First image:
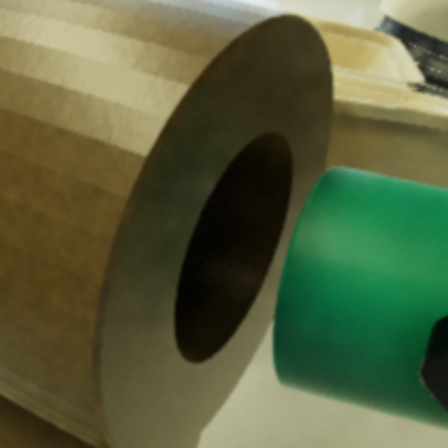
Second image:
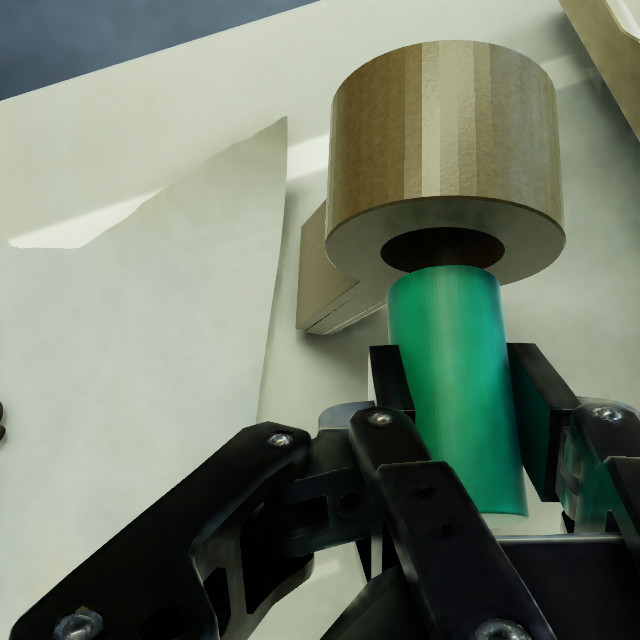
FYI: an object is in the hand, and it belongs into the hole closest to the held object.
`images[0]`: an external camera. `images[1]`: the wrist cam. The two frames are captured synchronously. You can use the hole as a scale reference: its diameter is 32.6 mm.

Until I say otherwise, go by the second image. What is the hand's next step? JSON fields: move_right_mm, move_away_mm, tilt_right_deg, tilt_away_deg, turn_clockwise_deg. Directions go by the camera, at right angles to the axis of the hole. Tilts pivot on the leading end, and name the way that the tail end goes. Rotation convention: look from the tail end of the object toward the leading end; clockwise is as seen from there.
{"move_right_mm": 0.0, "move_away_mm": 0.0, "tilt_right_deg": -5, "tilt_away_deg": 6, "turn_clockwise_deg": 0}
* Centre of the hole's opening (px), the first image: (239, 249)
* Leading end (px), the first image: (312, 277)
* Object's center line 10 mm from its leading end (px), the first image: (386, 295)
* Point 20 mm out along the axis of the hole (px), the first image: (378, 303)
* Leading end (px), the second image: (442, 291)
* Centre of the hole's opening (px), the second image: (441, 253)
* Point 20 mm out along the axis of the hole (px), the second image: (442, 325)
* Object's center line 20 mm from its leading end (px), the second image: (449, 362)
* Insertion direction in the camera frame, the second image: [0.04, -0.95, 0.30]
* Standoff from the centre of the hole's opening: 11 mm
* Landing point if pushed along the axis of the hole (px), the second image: (441, 253)
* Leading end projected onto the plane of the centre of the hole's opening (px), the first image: (239, 249)
